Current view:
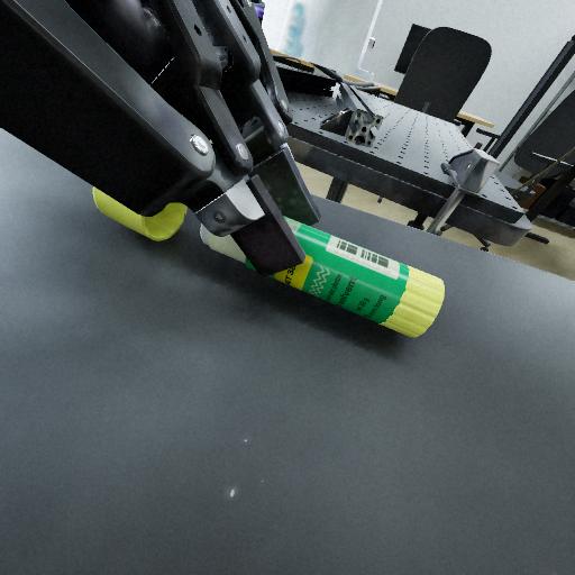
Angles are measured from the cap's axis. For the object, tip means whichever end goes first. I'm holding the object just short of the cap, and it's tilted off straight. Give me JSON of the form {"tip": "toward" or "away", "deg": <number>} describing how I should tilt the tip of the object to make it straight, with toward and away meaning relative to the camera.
{"tip": "away", "deg": 3}
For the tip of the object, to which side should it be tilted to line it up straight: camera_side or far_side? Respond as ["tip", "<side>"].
["tip", "far_side"]
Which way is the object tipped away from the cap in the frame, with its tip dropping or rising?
dropping
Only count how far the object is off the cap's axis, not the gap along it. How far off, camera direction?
4.6 mm too far from the camera.
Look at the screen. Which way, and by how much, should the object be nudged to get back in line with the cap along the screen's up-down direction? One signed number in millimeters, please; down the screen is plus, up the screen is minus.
+6.5 mm
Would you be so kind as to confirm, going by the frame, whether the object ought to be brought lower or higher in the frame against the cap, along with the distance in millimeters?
Lower, 6.5 mm
